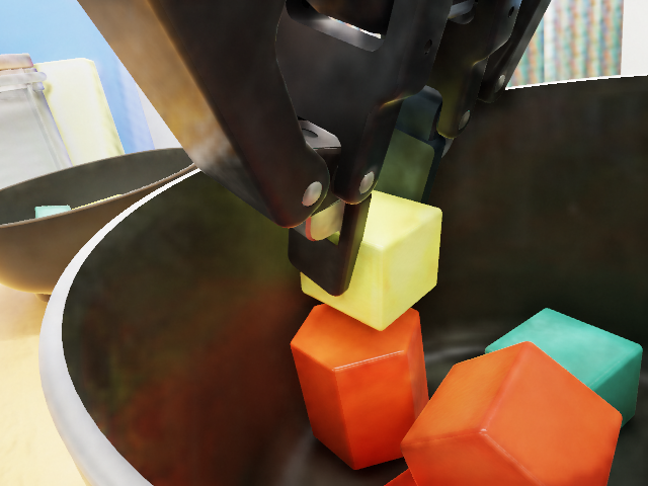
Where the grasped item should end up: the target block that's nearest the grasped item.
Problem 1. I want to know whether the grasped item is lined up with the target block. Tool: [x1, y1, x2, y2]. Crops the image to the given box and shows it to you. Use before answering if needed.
[260, 210, 510, 460]
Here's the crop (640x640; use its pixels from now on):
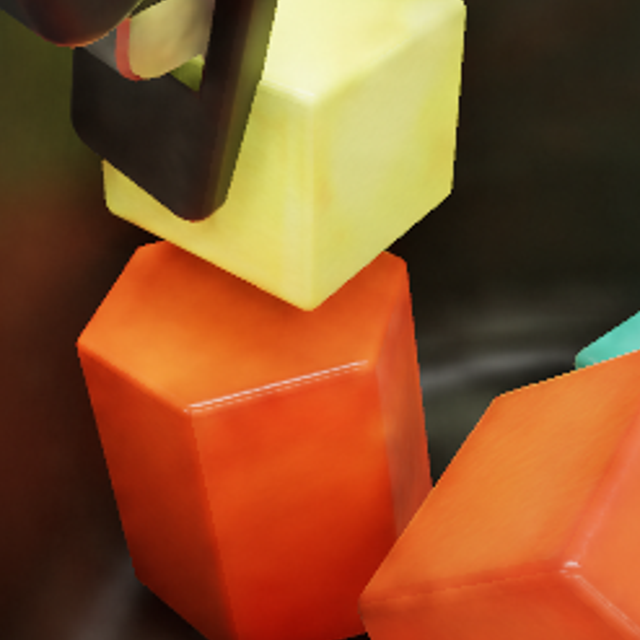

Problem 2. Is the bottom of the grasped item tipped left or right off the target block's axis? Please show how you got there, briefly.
Bottom at (278, 204)
20 mm back along its center line: (277, 66)
If it were straight, that would be at (255, 62)
The difference has a component of 20.8 px right
At about 8.35 px/mm, that's 20.8 / 8.35 = 2.5 mm
Its rear end leans asin(2.5 / 20) = 7° that way, so its bottom points left
Final answer: Left

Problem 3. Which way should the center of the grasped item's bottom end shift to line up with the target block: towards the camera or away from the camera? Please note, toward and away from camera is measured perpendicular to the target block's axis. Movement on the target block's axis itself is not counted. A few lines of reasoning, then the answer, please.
Bottom at (278, 204), target block at (242, 297)
Gap along the axis ≈ 6.8 mm
Pushed straight on, it lands at (285, 249)
Its miss has a component of 40.3 px away from the camera
Scale that way ≈ 4.39 px/mm
Offset = 40.3 / 4.39 = 9.2 mm
Final answer: Towards

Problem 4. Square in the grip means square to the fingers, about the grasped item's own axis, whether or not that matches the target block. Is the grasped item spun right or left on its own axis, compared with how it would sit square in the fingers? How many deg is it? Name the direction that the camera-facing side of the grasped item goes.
0°

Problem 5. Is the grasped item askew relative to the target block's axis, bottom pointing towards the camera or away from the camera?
Away

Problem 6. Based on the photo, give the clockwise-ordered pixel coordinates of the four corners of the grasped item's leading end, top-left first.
(103, 212), (252, 117), (454, 197), (311, 318)

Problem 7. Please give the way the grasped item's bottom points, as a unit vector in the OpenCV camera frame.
[0.05, 0.87, 0.48]

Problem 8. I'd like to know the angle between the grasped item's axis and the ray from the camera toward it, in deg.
55°

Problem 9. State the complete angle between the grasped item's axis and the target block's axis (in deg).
9°
